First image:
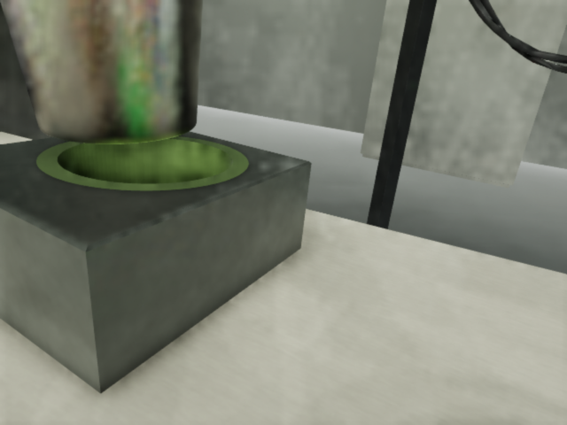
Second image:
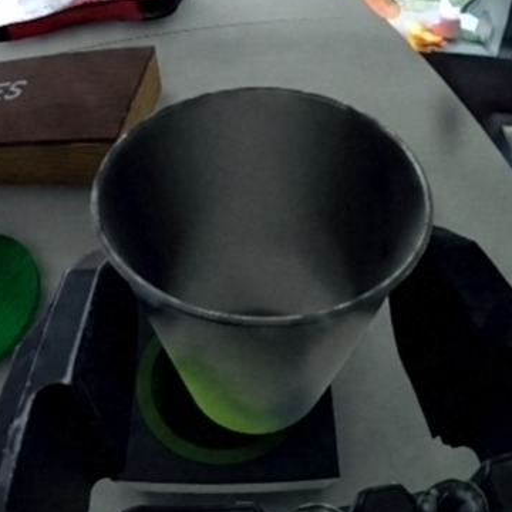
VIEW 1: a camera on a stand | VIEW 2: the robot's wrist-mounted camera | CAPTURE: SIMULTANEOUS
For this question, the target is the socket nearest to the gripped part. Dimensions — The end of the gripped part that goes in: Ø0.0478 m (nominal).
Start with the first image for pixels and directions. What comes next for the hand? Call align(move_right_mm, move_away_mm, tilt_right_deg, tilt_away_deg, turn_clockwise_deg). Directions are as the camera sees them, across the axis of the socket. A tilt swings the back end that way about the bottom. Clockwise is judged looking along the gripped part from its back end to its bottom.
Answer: align(7.5, -8.7, 3, 2, 0)
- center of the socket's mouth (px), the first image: (150, 156)
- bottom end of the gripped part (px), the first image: (122, 125)
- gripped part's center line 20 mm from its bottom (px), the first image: (114, 55)
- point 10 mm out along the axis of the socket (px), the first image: (149, 123)
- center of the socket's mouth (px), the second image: (222, 378)
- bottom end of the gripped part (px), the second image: (256, 369)
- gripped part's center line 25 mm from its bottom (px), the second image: (258, 332)
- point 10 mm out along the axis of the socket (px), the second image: (220, 368)
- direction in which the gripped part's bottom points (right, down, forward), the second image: [0.05, 0.66, 0.75]
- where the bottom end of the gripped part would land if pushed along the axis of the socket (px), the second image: (256, 376)
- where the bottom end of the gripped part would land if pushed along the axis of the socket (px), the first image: (124, 148)
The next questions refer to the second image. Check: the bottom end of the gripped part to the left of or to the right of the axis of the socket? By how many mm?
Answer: 12 mm right
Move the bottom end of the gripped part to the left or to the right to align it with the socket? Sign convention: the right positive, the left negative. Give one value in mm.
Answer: -12
